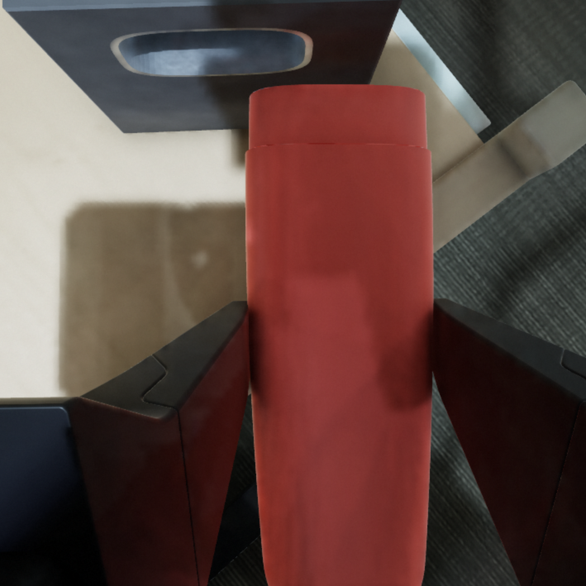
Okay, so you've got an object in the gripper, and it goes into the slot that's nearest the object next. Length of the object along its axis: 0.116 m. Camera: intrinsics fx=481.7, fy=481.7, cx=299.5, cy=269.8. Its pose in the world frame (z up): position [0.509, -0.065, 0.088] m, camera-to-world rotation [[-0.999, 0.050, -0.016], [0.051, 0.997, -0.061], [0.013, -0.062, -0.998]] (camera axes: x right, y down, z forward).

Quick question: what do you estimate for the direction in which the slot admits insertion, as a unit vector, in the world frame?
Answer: [0.00, -1.00, 0.00]
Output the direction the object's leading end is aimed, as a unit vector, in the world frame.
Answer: [-0.05, -1.00, -0.03]
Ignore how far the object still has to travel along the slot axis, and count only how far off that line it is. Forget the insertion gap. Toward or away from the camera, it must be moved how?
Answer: Away from the camera
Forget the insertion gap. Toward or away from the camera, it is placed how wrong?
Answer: Too much toward the camera
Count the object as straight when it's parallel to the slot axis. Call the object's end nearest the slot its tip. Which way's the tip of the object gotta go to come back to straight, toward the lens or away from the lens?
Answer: Toward
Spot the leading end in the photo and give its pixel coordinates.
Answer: [336, 101]
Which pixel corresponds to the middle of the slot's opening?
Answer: [215, 54]
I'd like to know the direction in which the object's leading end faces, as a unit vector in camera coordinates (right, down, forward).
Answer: [0.00, -1.00, 0.09]
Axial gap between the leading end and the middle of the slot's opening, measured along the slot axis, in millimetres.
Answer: 13.1 mm
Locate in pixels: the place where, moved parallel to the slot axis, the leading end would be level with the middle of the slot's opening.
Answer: [333, 48]
